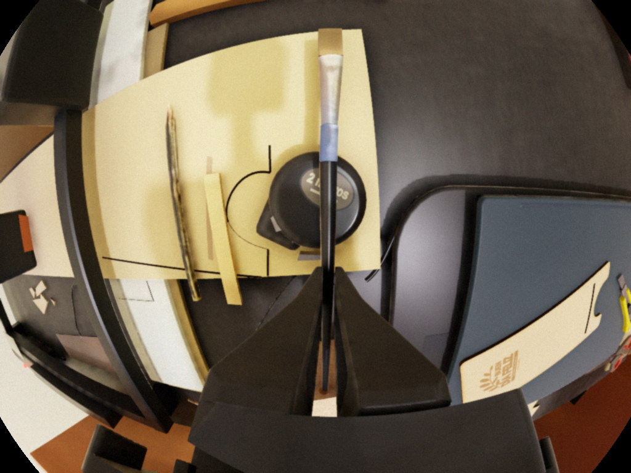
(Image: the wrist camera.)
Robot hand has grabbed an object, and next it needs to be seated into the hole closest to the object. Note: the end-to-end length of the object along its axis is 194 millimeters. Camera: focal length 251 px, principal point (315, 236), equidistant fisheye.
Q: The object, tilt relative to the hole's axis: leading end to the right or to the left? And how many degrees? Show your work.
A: Leading end at (325, 389)
50 mm back along its center line: (327, 322)
If it were straight, that would be at (327, 324)
The difference has a component of 0.2 px to the left
At about 2.02 px/mm, that's 0.2 / 2.02 = 0.1 mm
Its rear end leans asin(0.1 / 50) = 0° that way
Answer: 0°
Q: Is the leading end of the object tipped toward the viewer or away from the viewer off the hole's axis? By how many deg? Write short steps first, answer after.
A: If it were straight, the object would be seen about 40° from end-on
It's seen about 43° from end-on
Its rear end leans 43 - 40 = 3° away from the viewer, so its leading end points toward the viewer
Answer: toward, 3°
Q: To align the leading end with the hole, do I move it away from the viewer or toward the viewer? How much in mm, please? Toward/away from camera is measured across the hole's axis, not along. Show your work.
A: Leading end at (325, 389), hole at (323, 390)
Gap along the axis ≈ 1.2 mm
Pushed straight in, it lands at (325, 390)
Its miss has a component of 0.0 px toward the viewer
Scale that way ≈ 1.19 px/mm
Offset = 0.0 / 1.19 = 0.0 mm
Answer: 0.0 mm
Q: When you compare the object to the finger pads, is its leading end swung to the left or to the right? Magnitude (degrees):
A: 0°
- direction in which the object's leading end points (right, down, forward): [-0.01, 0.98, 0.21]
